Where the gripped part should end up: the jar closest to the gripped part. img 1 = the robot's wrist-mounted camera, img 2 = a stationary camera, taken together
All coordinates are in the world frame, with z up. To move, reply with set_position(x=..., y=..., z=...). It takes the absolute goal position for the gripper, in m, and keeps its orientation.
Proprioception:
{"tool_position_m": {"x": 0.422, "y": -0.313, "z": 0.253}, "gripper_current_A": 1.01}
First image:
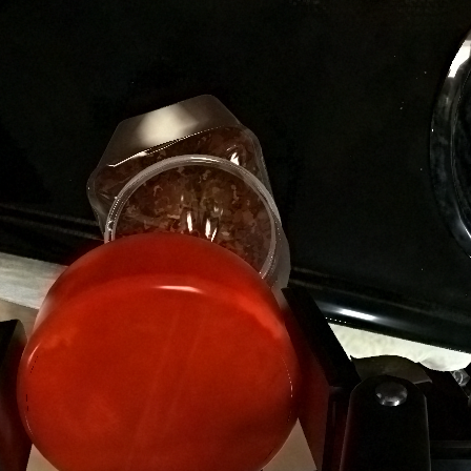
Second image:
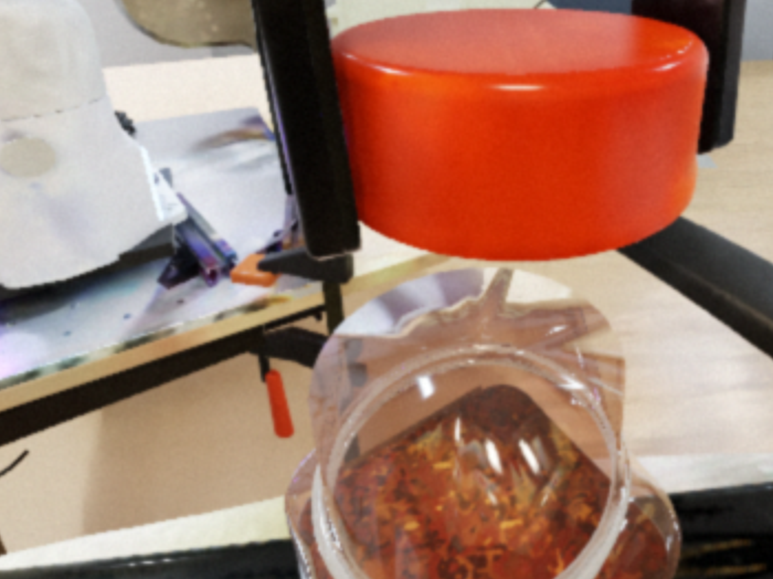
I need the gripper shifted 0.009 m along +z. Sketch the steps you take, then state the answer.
Now at {"x": 0.422, "y": -0.313, "z": 0.253}
Move by {"x": 0.000, "y": 0.000, "z": 0.009}
x: 0.422 + 0.000 = 0.422
y: -0.313 + 0.000 = -0.313
z: 0.253 + 0.009 = 0.262
Answer: set_position(x=0.422, y=-0.313, z=0.262)
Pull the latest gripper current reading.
1.01 A
